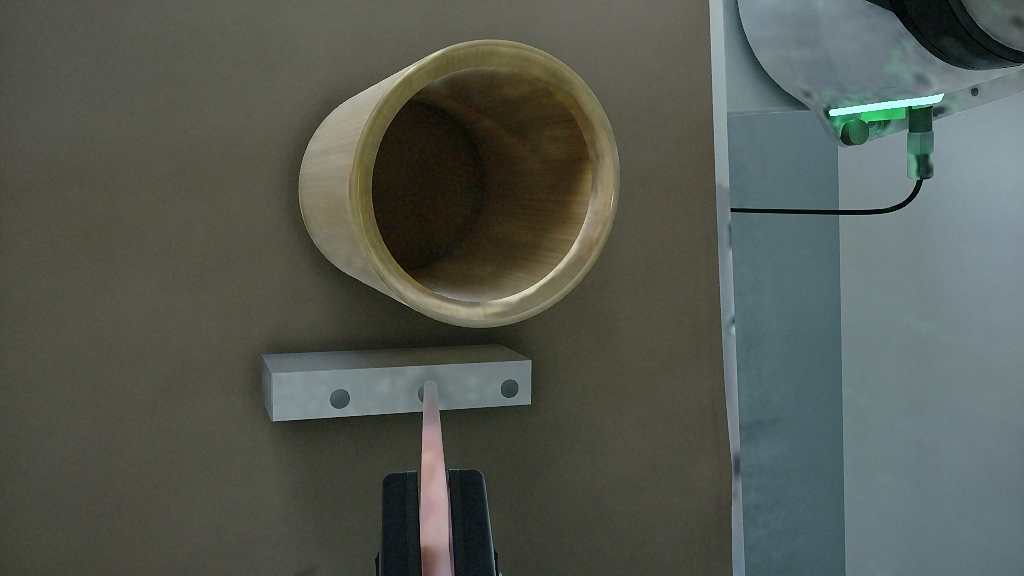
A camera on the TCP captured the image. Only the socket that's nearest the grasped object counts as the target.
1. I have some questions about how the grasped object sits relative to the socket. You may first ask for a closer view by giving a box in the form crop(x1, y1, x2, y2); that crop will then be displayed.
crop(390, 340, 490, 440)
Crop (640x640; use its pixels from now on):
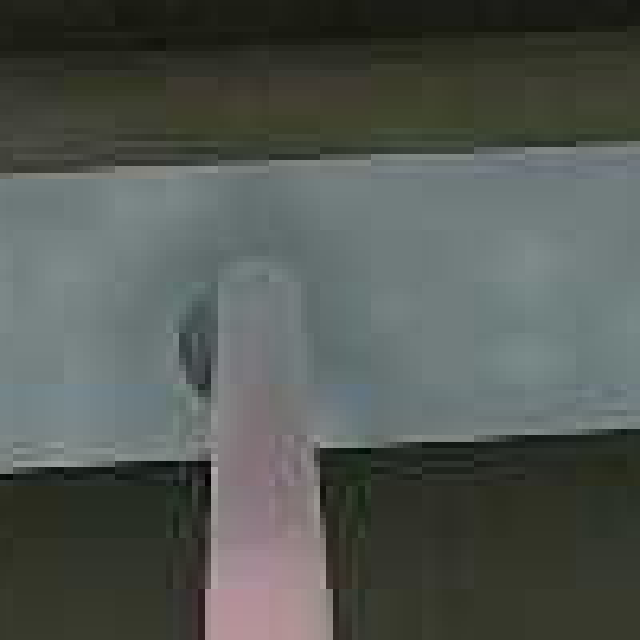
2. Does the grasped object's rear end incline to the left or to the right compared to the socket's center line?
left
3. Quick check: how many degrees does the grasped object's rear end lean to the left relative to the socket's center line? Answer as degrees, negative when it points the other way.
14
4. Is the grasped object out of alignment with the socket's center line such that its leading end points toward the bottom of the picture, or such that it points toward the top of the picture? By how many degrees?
1° down
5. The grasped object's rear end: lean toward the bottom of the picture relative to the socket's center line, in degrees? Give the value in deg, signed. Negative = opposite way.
-1
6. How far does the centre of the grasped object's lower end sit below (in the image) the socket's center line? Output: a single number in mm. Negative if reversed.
-3.6
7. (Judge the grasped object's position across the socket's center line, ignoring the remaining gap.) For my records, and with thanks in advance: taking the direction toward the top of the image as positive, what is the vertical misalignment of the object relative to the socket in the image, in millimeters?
+3.6 mm
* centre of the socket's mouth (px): (238, 343)
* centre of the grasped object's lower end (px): (257, 293)
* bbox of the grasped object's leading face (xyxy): [219, 255, 295, 331]
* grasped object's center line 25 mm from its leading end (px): (260, 375)
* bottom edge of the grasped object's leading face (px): (257, 331)
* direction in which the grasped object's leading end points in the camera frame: [-0.09, -0.08, 0.99]
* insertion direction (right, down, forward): [-0.33, -0.10, 0.94]
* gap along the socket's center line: 2.9 mm
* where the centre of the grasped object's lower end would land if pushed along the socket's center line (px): (245, 284)
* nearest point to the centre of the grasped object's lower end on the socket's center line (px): (250, 353)
